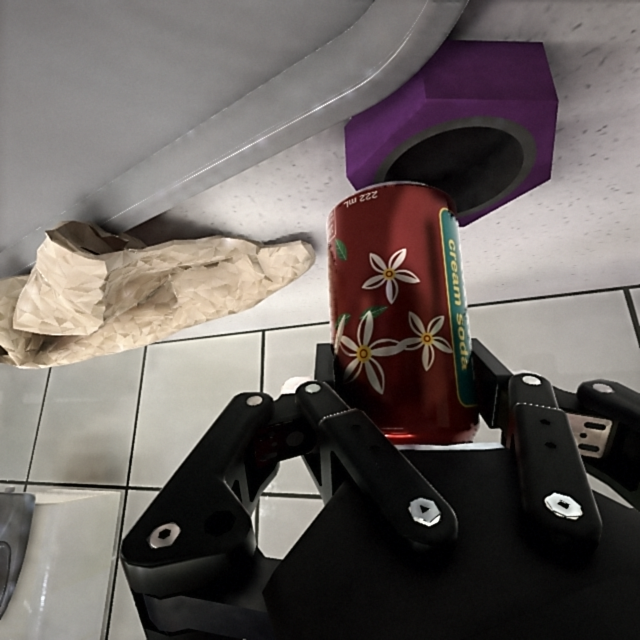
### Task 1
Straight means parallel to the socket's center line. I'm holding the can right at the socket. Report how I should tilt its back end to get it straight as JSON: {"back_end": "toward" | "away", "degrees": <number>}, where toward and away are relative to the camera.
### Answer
{"back_end": "toward", "degrees": 6}
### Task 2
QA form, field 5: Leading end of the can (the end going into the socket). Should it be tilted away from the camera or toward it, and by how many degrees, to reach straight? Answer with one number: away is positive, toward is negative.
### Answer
6°
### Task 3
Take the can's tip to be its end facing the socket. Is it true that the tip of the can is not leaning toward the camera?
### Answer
No
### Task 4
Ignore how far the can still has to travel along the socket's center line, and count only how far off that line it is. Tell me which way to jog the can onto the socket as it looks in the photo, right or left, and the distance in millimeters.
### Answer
Right, 28 millimeters
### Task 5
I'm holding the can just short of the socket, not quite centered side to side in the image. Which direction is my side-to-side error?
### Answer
Leftward.
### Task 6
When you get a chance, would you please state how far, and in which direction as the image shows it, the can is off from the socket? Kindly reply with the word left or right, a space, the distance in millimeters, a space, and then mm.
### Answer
left 28 mm
